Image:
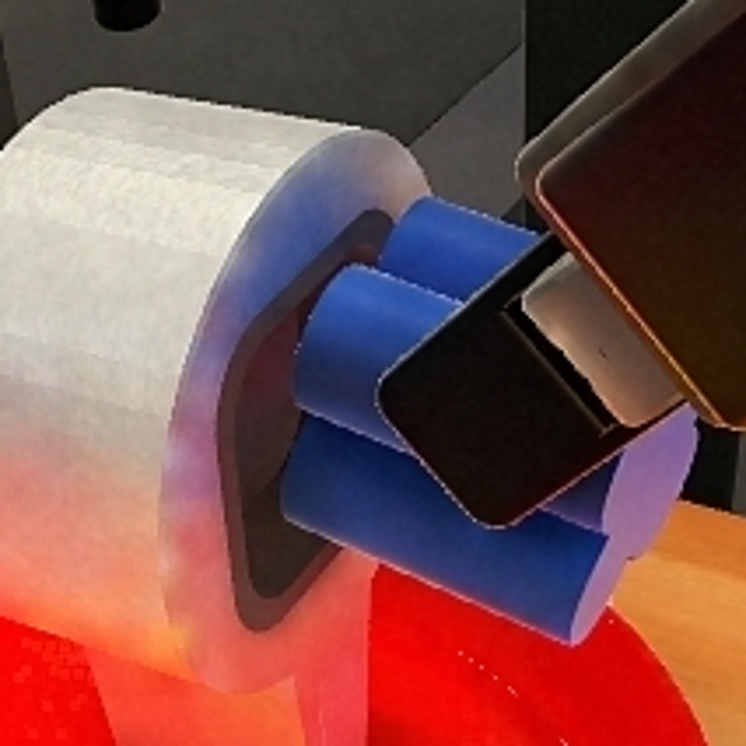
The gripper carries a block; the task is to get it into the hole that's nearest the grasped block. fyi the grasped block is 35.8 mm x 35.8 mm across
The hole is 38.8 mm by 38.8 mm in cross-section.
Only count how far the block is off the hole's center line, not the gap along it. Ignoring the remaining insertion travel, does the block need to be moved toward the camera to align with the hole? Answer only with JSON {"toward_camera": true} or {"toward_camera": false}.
{"toward_camera": false}
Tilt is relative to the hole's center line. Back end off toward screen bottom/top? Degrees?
Toward screen bottom, 8°
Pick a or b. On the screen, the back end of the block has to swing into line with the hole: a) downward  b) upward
b
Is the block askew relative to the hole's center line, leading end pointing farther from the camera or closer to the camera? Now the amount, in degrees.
5° closer
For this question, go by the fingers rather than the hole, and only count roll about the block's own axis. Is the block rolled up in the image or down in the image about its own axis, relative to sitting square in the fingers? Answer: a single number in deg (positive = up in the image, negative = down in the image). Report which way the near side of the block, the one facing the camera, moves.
-6
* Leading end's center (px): [358, 360]
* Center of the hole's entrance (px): [319, 424]
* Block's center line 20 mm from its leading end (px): [504, 419]
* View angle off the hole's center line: 64°
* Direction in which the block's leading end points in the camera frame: [-0.82, -0.42, 0.39]
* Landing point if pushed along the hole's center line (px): [325, 353]
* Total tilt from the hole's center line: 9°
